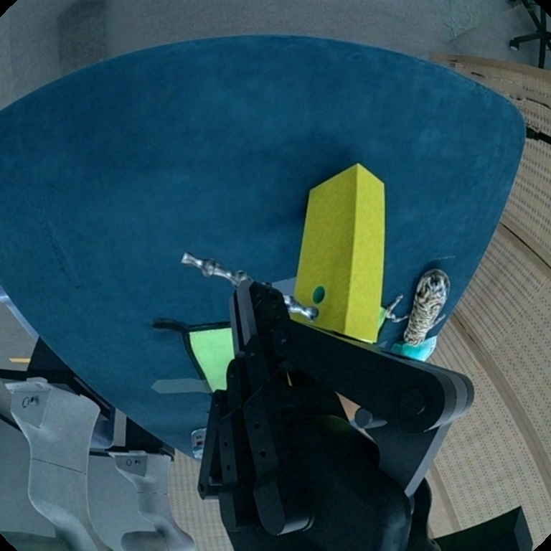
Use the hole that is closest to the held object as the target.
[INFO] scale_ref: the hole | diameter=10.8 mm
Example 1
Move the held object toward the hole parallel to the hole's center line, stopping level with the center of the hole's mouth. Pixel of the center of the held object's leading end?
[322, 316]

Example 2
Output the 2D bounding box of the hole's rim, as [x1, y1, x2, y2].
[313, 287, 324, 303]

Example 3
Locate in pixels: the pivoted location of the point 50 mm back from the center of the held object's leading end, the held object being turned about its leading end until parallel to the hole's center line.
[240, 294]

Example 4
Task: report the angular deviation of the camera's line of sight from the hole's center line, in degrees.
51°

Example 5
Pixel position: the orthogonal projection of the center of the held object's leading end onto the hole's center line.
[310, 292]

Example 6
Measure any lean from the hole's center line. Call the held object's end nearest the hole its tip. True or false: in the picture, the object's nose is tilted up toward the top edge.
False

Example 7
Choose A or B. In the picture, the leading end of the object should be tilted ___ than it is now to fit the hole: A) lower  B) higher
B

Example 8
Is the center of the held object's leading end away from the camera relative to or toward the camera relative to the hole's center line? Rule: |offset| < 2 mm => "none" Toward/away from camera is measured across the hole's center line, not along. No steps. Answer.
toward

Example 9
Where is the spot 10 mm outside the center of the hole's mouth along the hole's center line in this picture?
[307, 291]

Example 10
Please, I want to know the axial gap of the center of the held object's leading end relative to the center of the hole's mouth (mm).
7.2 mm

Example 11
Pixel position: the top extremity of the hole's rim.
[321, 287]

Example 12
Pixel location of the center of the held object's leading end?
[314, 314]

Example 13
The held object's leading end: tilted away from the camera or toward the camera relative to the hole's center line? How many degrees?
toward, 5°

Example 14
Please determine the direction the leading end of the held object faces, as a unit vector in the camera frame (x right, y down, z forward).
[0.83, 0.39, 0.40]

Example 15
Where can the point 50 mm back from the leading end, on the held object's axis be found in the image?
[241, 283]

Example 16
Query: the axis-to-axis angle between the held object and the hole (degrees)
8°
